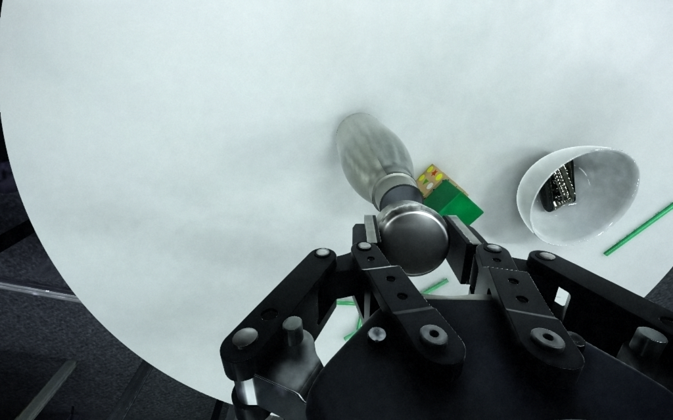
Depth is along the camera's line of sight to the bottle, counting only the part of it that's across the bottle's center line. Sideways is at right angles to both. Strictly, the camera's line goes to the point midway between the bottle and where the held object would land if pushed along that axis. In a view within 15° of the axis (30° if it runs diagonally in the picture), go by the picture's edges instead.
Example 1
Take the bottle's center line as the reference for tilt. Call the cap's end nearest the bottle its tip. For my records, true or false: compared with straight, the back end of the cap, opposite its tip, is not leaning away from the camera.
True
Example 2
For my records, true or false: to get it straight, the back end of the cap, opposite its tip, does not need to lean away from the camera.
False
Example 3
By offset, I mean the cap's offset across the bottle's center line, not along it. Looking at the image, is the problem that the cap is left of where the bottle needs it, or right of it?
It's left of it.
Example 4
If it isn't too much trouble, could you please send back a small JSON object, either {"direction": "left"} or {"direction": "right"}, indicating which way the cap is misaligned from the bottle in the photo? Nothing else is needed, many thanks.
{"direction": "left"}
